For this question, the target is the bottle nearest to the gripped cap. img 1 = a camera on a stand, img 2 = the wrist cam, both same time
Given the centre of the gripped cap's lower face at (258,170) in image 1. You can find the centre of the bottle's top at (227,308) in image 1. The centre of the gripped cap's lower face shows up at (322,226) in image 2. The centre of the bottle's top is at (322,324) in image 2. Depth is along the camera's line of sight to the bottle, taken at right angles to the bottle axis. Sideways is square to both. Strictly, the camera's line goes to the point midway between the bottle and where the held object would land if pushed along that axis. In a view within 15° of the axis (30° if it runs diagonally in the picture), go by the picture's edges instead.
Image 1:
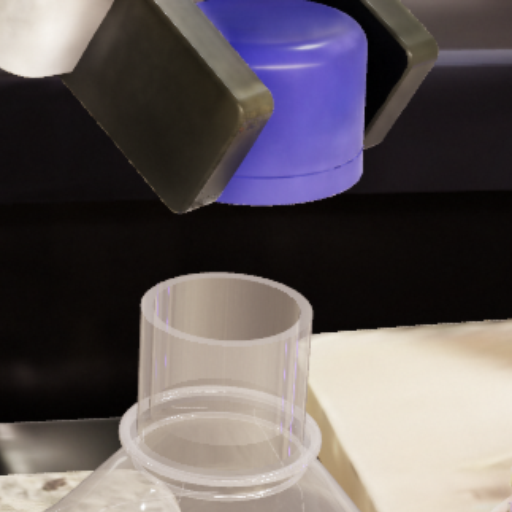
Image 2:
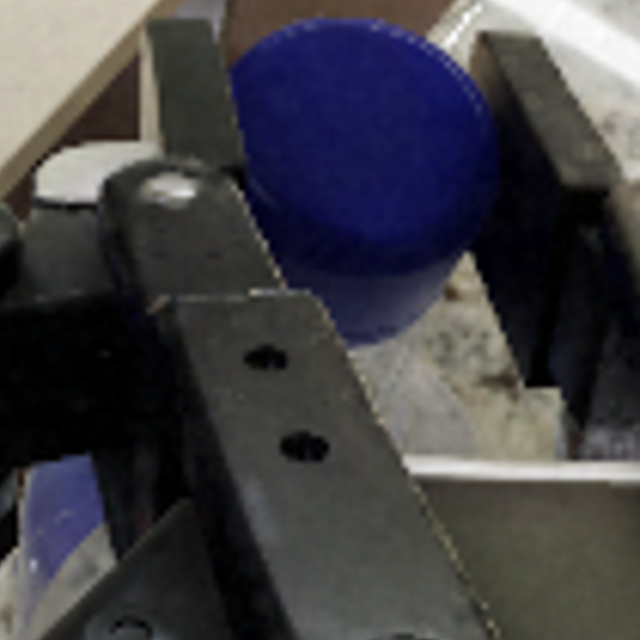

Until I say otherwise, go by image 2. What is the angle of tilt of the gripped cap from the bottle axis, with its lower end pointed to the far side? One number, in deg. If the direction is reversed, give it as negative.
3
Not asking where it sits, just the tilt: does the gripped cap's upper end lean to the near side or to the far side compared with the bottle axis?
Near side
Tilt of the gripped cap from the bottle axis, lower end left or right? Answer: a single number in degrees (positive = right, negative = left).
-1
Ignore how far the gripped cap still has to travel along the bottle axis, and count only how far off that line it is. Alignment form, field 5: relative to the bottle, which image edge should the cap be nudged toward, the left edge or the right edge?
Right edge
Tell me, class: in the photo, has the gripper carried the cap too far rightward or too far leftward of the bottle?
It has carried it too far leftward.
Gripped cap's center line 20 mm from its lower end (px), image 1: (259,34)
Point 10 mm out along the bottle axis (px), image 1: (230,245)
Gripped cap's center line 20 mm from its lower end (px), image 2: (356,137)
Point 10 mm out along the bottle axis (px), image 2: (337,285)
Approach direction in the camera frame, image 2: [-0.05, 0.57, 0.82]
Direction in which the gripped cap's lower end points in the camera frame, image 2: [-0.05, 0.51, 0.86]
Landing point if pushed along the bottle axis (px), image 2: (293,313)
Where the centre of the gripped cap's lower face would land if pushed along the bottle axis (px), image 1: (249,304)
